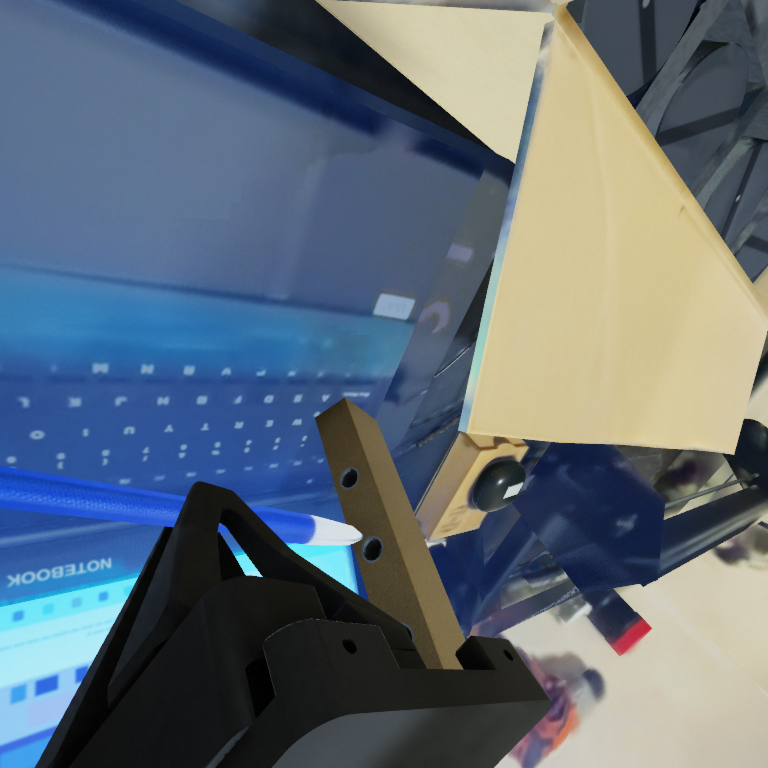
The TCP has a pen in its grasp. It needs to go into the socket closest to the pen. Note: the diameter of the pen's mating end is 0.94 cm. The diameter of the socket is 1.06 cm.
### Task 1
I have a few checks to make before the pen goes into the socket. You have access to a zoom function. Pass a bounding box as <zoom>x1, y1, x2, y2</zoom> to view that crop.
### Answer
<zoom>270, 460, 400, 590</zoom>
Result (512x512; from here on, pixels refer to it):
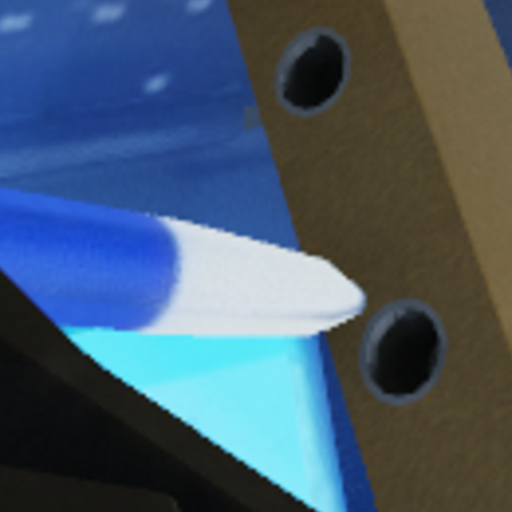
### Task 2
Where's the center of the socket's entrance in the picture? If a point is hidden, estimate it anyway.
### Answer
(402, 351)
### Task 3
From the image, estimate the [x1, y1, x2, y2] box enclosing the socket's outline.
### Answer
[366, 307, 439, 396]
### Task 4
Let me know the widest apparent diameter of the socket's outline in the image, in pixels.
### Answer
90 px
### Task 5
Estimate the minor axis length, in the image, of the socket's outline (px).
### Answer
71 px
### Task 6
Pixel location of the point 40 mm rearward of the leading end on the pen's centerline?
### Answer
(105, 267)
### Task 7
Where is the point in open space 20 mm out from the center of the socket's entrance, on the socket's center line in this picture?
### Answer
(313, 320)
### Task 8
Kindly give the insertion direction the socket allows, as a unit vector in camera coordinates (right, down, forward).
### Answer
[0.49, 0.44, 0.75]
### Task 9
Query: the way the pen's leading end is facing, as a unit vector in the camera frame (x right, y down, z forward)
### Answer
[0.59, 0.33, 0.74]
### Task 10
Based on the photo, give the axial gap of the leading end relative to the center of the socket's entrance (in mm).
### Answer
16 mm
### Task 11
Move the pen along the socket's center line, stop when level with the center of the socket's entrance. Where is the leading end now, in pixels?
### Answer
(425, 327)
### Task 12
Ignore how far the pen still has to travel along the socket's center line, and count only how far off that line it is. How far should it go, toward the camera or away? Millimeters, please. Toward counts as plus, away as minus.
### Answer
-2 mm
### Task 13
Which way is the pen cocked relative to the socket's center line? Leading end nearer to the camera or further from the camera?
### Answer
Nearer
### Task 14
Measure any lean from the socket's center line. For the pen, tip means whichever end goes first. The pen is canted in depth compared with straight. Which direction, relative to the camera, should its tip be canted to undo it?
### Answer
Away from the camera
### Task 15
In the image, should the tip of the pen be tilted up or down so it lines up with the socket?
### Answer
down
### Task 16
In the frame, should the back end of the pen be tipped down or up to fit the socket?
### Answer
up
